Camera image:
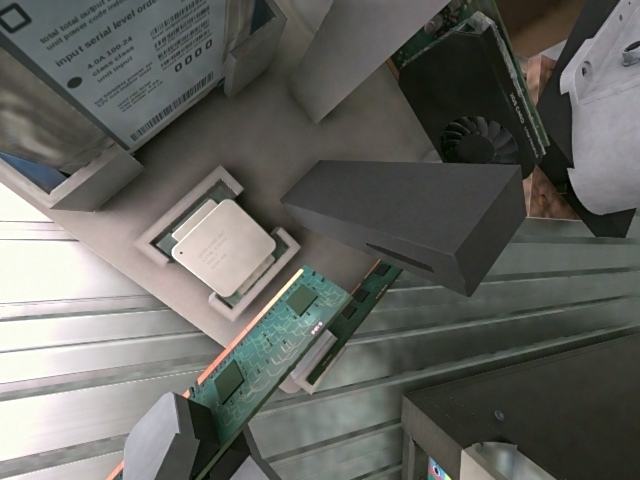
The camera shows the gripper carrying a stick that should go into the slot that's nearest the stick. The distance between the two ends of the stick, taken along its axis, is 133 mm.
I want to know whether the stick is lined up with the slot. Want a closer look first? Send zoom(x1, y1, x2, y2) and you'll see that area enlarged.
zoom(190, 90, 560, 460)
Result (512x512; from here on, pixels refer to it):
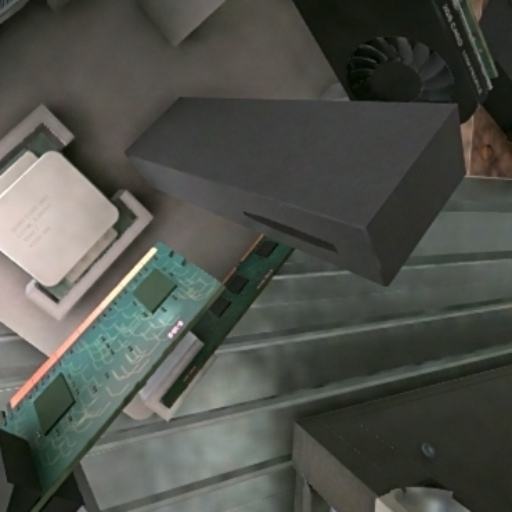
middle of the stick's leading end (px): [188, 261]
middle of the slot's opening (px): [284, 229]
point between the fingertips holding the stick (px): [1, 458]
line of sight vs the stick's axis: 83 deg
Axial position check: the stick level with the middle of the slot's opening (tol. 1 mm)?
no
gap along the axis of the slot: 24 mm
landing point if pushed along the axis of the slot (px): [243, 197]
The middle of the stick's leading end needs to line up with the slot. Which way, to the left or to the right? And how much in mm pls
right, 14 mm
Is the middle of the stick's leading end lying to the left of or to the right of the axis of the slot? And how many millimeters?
left, 14 mm
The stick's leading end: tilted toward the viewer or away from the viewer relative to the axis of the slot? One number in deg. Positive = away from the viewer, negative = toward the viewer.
0
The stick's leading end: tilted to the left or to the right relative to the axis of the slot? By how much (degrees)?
right, 1 deg
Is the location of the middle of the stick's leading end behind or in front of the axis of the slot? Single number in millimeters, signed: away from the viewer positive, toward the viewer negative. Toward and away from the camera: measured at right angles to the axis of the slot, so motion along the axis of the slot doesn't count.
0
